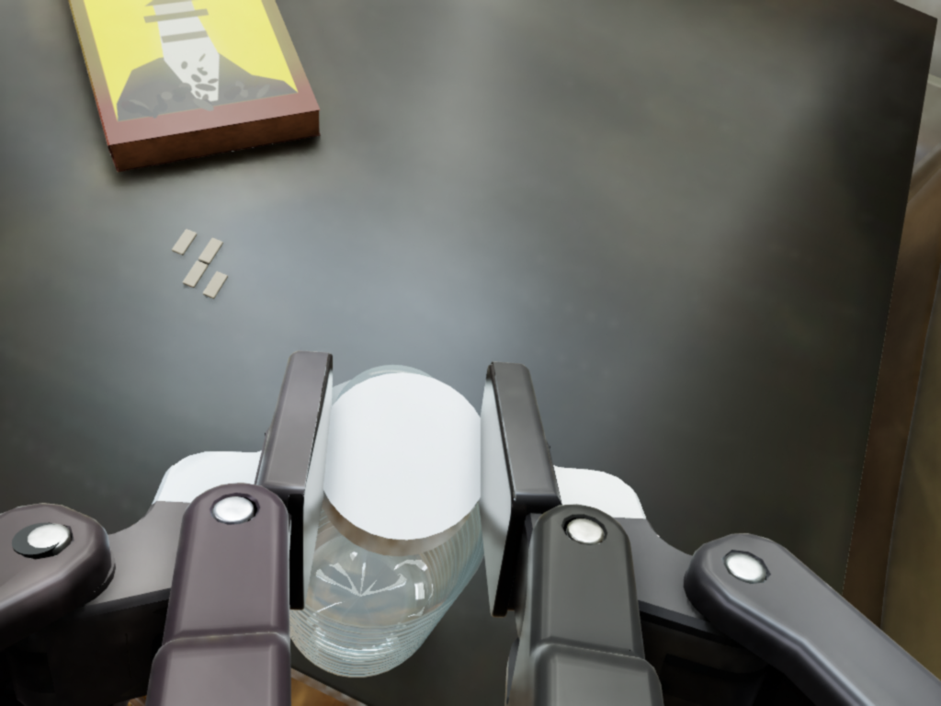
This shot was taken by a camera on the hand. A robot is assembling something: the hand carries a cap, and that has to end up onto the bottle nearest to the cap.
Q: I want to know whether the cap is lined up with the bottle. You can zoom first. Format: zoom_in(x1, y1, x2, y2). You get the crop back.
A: zoom_in(130, 246, 590, 706)
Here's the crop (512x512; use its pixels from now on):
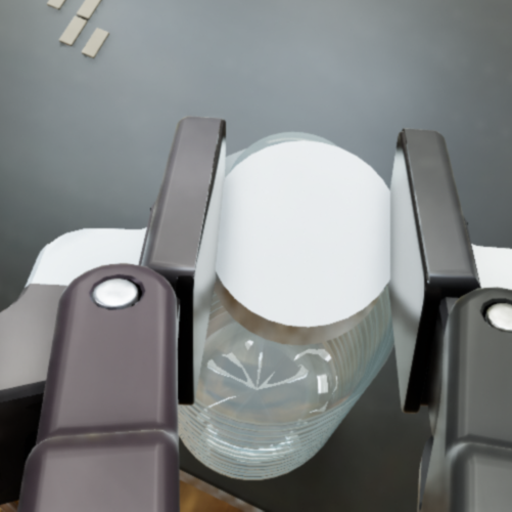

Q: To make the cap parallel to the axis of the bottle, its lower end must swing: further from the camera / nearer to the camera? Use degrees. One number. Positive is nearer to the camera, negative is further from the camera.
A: 1

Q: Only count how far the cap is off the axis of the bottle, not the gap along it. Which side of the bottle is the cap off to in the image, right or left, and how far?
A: Right, 2.7 mm

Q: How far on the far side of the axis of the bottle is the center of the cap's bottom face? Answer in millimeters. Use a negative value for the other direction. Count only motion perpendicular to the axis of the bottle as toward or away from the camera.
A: -13.3

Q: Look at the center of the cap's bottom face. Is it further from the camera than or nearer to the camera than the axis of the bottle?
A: nearer
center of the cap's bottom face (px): (299, 254)
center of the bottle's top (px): (295, 194)
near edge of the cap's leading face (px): (281, 343)
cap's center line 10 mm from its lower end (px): (304, 233)
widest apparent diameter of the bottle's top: 142 px
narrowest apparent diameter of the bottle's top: 131 px
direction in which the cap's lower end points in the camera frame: [-0.15, 0.45, 0.88]
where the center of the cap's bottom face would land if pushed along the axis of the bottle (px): (296, 268)
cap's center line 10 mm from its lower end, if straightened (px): (304, 233)
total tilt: 1°
